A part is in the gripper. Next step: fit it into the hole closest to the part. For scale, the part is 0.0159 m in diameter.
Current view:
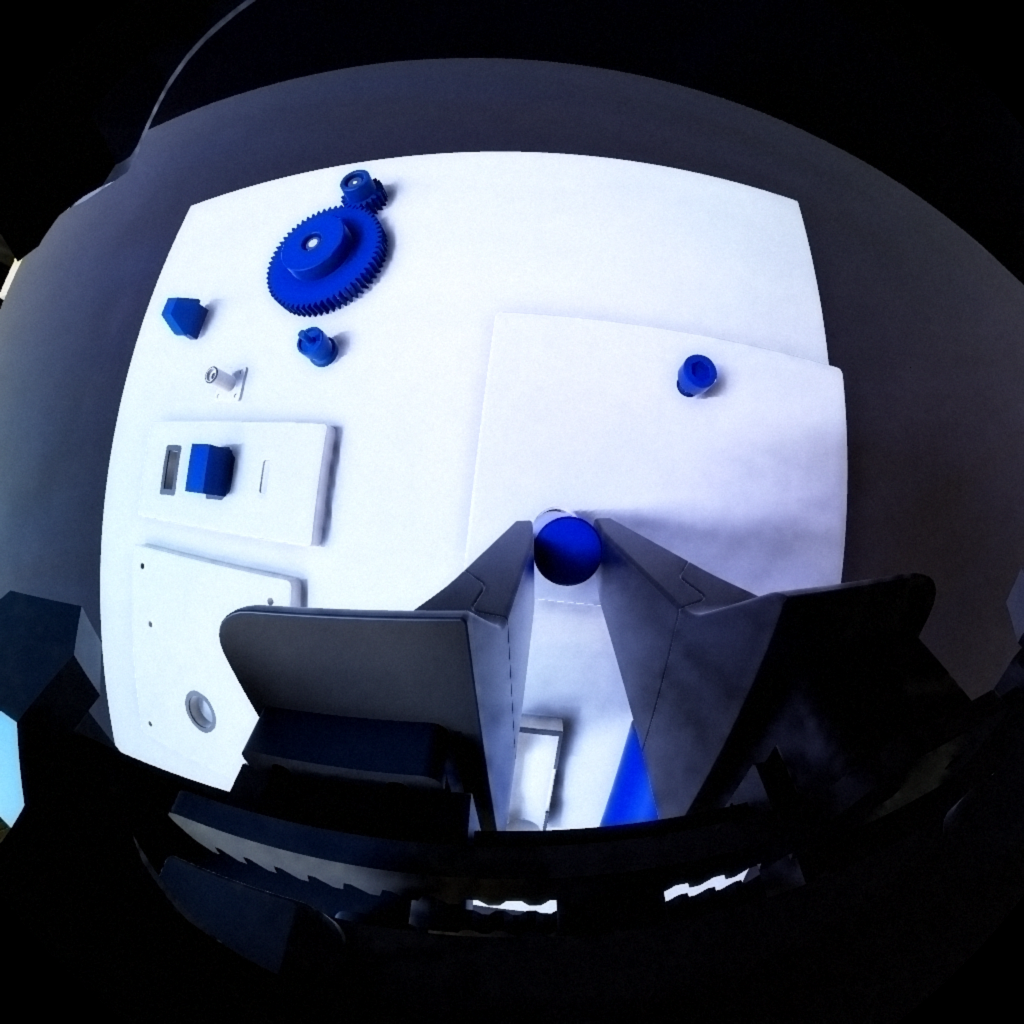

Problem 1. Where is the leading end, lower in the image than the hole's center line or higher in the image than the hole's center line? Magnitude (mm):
lower, 1.3 mm
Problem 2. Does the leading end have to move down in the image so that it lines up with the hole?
no
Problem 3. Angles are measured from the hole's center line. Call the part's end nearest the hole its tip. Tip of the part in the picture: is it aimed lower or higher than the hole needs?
higher
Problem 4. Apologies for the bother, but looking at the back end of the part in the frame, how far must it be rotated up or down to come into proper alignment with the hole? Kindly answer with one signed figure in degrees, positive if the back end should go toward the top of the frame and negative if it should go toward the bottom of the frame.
+5°
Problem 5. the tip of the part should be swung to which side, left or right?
right
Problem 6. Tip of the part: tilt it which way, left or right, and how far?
3° to the right
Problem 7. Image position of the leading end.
(553, 534)
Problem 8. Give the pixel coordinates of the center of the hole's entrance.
(557, 530)
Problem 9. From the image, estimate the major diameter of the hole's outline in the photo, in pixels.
49 px
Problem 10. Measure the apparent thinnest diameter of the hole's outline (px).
48 px
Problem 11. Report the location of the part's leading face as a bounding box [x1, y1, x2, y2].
[529, 511, 576, 558]
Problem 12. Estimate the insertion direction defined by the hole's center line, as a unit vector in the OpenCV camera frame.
[0.07, 0.06, 1.00]
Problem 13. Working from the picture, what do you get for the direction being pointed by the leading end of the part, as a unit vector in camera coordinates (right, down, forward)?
[0.02, -0.03, 1.00]
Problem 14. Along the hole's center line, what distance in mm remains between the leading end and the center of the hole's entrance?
Unclear when looking along the axis: probably 0 to 12 mm. A side view would settle it.
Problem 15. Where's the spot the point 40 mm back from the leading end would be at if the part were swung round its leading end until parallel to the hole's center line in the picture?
(556, 534)
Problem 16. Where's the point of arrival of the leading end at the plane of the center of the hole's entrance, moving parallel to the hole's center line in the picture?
(552, 534)
